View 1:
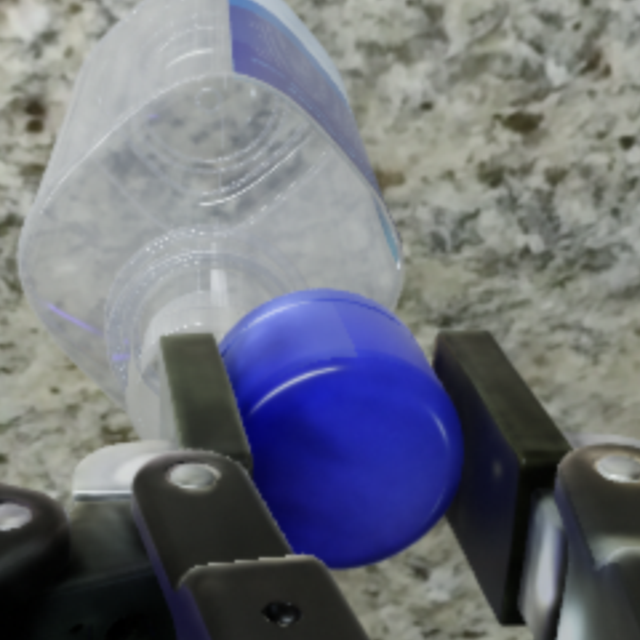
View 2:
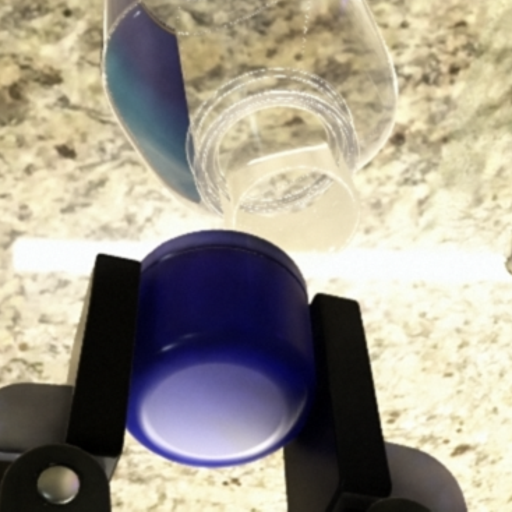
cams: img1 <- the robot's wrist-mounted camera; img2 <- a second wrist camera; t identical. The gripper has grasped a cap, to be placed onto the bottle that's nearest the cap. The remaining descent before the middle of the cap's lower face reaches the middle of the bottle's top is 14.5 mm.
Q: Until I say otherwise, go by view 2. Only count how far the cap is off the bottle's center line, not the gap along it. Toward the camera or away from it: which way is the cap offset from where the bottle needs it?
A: Away
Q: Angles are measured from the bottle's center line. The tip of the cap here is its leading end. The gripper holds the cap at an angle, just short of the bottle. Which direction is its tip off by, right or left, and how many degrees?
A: Right, 6 degrees
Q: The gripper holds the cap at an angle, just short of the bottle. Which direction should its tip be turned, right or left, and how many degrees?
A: Left, 6 degrees
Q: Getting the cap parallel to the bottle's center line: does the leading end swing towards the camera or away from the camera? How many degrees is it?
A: 0°
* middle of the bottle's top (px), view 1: (209, 398)
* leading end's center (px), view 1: (313, 393)
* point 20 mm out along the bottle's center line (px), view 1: (210, 467)
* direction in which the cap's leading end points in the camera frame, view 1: [-0.04, -0.39, 0.92]
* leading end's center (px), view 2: (216, 300)
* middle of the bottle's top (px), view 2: (294, 220)
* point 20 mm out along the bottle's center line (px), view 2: (316, 292)
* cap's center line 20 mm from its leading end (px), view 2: (216, 393)
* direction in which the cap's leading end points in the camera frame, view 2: [-0.05, -0.51, 0.86]
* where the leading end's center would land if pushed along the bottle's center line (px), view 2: (208, 247)
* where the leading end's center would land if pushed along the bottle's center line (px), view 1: (306, 347)
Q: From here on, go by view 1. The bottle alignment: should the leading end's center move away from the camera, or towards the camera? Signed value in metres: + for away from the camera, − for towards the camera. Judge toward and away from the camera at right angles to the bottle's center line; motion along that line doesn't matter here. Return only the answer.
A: +0.0072
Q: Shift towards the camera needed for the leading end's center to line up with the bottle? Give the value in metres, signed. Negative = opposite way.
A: -0.0072
